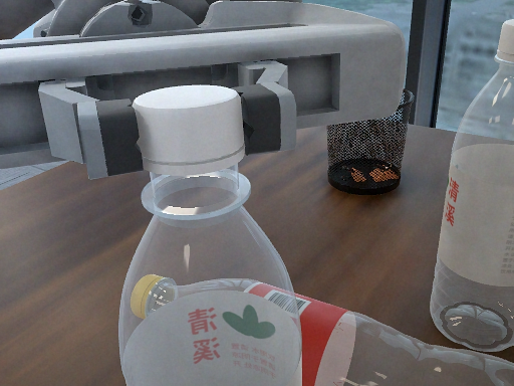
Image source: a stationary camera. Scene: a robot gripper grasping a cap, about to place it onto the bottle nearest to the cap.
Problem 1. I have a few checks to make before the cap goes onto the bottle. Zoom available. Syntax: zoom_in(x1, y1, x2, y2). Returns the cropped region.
zoom_in(60, 60, 260, 260)
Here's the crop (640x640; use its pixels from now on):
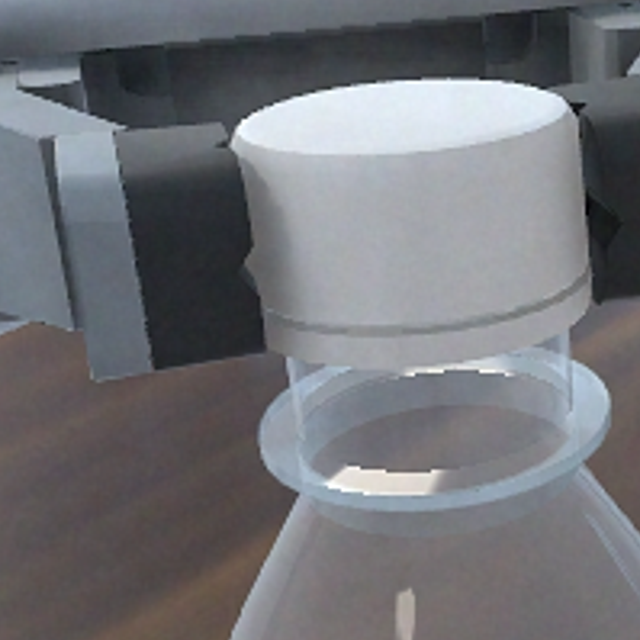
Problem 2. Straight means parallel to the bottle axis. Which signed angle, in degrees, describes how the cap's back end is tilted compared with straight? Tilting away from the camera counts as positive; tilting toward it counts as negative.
+4°
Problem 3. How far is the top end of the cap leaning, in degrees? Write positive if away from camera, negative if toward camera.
+4°
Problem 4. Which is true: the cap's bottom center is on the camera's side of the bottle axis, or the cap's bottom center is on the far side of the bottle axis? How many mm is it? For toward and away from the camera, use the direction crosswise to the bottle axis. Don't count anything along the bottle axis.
Far side, 0.1 mm
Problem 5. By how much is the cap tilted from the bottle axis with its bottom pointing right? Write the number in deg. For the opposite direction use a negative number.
0
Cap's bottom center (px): [423, 309]
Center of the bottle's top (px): [435, 405]
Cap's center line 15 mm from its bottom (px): [407, 148]
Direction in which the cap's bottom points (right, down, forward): [0.04, 0.92, 0.39]
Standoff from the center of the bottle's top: 9.9 mm
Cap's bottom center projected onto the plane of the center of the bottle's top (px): [433, 404]
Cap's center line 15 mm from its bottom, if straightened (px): [406, 152]
